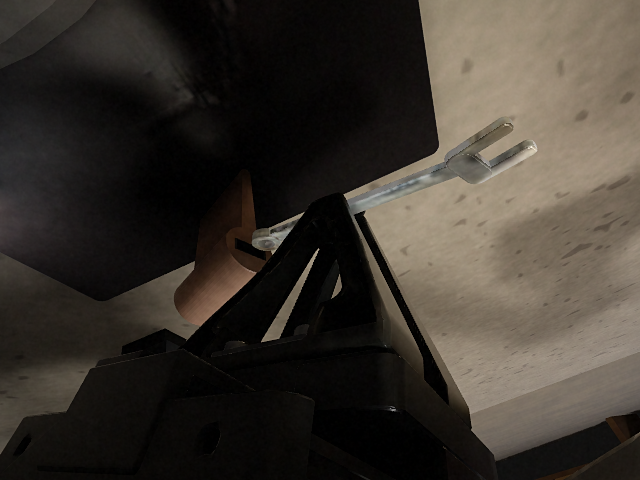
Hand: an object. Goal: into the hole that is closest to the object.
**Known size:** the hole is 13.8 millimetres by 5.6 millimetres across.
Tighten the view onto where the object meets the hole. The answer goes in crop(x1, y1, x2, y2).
crop(200, 190, 300, 290)
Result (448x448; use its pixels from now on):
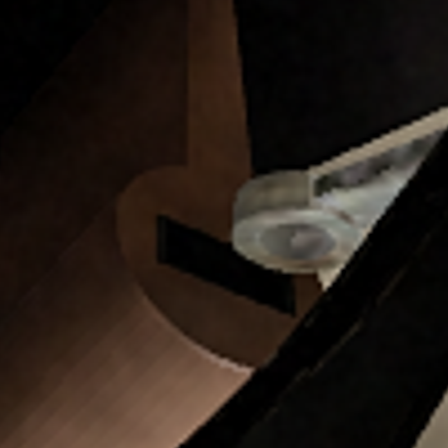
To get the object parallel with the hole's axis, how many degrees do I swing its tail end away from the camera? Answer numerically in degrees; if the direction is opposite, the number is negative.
5
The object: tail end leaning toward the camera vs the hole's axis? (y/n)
yes
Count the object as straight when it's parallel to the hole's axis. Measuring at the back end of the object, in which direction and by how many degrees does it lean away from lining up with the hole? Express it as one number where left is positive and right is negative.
-19°
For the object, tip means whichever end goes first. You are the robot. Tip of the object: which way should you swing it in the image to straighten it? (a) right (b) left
a
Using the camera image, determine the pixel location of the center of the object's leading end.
[250, 241]
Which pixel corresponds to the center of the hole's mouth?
[227, 266]
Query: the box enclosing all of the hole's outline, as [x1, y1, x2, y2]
[166, 219, 286, 311]
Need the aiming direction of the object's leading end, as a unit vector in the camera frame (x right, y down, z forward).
[-0.83, 0.29, 0.48]
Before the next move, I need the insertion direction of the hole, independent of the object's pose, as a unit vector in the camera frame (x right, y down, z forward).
[-0.66, 0.59, 0.47]
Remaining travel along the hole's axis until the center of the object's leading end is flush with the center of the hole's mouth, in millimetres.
4.0 mm
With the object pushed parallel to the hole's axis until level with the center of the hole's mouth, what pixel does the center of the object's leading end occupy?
[227, 265]
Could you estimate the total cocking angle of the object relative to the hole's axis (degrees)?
20°
